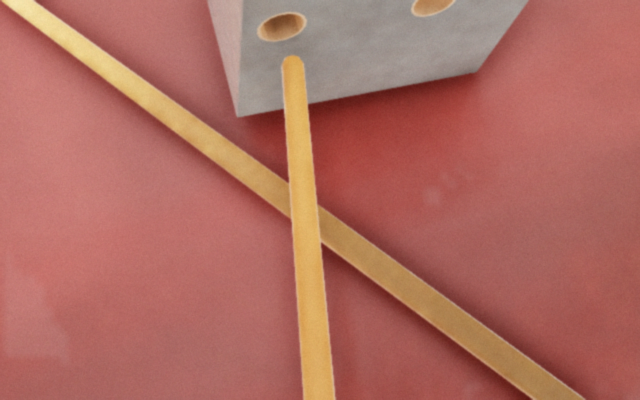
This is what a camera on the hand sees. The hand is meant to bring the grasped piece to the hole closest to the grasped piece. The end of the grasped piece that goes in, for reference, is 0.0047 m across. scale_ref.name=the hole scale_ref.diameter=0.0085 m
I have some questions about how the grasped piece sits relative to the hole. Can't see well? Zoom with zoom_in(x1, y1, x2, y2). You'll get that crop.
zoom_in(190, 0, 390, 200)
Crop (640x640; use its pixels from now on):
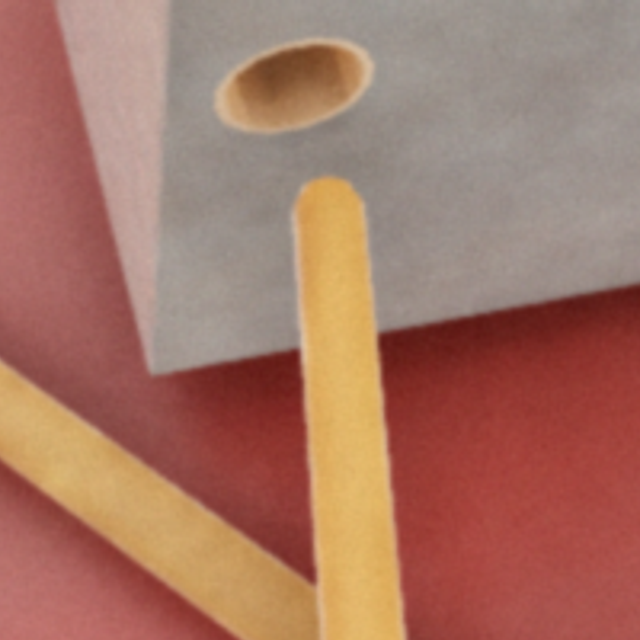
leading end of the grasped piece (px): [326, 189]
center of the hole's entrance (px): [294, 87]
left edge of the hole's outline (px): [223, 108]
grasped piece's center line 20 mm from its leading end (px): [352, 503]
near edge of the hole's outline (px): [283, 49]
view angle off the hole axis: 60 deg
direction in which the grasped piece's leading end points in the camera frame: [-0.08, -0.96, 0.27]
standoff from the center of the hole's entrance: 5 mm
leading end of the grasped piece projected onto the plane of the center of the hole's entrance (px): [305, 114]

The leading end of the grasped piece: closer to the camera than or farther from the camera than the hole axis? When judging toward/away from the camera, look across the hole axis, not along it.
farther

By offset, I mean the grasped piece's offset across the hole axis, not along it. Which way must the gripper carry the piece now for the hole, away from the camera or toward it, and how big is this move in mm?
Toward the camera, 3 mm.

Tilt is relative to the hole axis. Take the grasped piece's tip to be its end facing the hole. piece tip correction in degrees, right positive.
-10

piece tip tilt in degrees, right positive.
10
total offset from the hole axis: 3 mm
